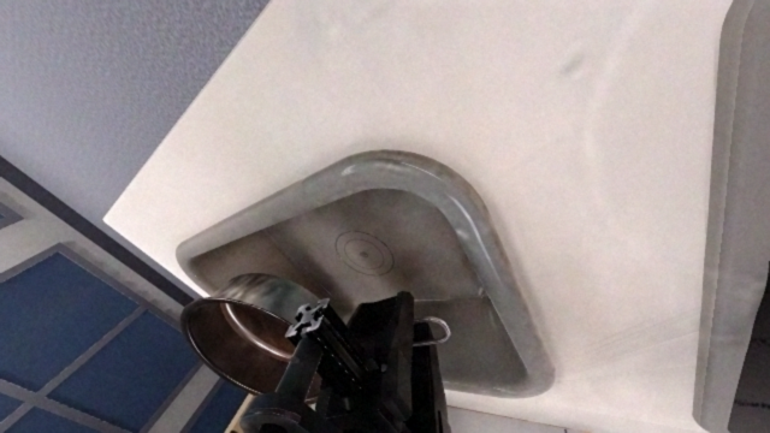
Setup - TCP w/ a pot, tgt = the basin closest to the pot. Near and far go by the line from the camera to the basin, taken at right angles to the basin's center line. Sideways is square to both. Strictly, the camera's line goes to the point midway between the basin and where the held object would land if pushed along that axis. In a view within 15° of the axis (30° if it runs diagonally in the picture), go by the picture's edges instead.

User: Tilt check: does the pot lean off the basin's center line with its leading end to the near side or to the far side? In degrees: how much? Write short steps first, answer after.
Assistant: If it were straight, the pot would be seen about 73° from end-on
It's seen about 61° from end-on
Its rear end leans 73 - 61 = 12° to the near side, so its leading end points to the far side
=> 12° to the far side
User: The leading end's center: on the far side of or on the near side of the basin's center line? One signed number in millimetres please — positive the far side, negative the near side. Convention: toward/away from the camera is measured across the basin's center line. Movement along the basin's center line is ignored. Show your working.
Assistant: Leading end at (283, 318), basin at (329, 320)
Gap along the axis ≈ 8.4 mm
Pushed straight in, it lands at (290, 308)
Its miss has a component of 7.7 px to the far side
Scale that way ≈ 0.55 px/mm
Offset = 7.7 / 0.55 = 14.0 mm
=> +14.0
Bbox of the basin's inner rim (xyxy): [172, 160, 545, 399]
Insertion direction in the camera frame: [0.31, -0.61, 0.74]
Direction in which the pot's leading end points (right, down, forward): [0.21, -0.48, 0.85]
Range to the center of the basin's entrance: 18.6 cm
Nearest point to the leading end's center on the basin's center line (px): (323, 332)
